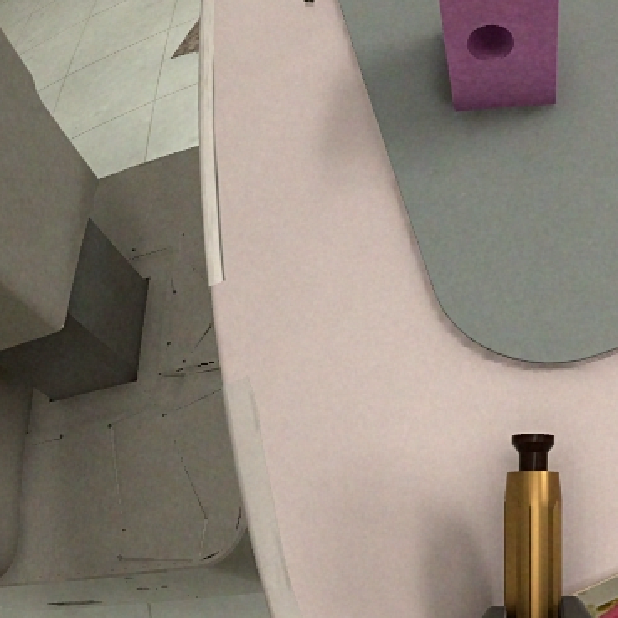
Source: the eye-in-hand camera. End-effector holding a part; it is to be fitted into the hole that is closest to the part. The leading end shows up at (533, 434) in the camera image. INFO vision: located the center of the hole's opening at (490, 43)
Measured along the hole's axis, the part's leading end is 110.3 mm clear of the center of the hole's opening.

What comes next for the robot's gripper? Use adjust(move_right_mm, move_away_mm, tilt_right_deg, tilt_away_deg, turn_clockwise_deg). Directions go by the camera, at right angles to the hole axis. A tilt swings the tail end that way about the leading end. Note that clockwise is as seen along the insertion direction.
adjust(-2.4, -5.4, 5, -12, 0)
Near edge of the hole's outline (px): (489, 24)
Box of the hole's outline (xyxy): [466, 24, 514, 61]
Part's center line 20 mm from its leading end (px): (533, 543)
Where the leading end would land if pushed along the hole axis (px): (500, 57)
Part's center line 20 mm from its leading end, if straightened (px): (542, 542)
